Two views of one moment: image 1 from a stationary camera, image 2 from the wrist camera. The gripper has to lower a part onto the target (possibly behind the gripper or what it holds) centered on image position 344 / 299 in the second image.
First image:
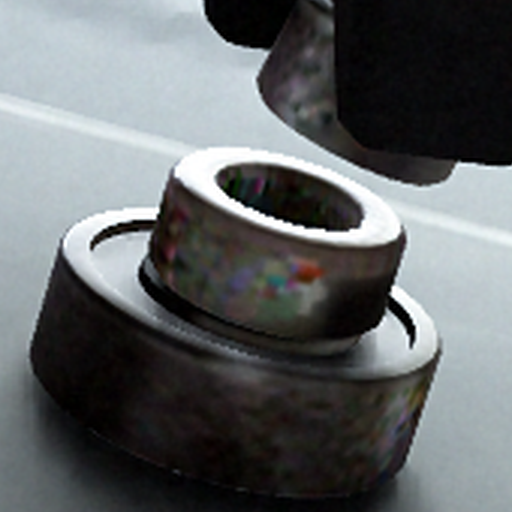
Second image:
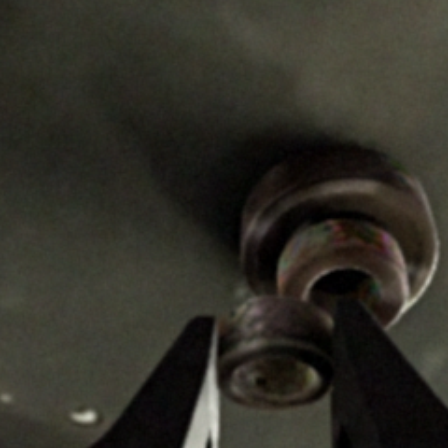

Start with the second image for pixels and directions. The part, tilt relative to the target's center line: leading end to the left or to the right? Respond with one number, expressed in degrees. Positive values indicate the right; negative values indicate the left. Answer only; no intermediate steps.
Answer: +1.9
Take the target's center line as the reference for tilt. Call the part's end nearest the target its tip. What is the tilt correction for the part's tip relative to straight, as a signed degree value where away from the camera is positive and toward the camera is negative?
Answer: +11.4°
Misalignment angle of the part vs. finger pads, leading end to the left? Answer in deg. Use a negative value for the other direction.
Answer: 0.0
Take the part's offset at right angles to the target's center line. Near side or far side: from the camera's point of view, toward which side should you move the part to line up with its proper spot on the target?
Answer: Far side
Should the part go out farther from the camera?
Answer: Yes
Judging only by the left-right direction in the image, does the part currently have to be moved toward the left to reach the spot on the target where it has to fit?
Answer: No
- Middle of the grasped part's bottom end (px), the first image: (347, 137)
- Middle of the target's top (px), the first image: (290, 196)
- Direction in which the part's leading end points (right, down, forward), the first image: [-0.43, 0.88, 0.22]
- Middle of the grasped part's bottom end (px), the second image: (274, 328)
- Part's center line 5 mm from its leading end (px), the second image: (274, 358)
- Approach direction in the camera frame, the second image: [0.02, -0.35, 0.94]
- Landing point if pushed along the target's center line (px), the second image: (273, 285)
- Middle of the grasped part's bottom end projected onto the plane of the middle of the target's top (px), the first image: (313, 251)
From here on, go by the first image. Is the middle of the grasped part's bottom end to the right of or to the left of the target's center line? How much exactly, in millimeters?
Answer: 2.8 mm right
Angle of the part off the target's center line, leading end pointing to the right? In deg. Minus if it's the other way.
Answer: -10.3
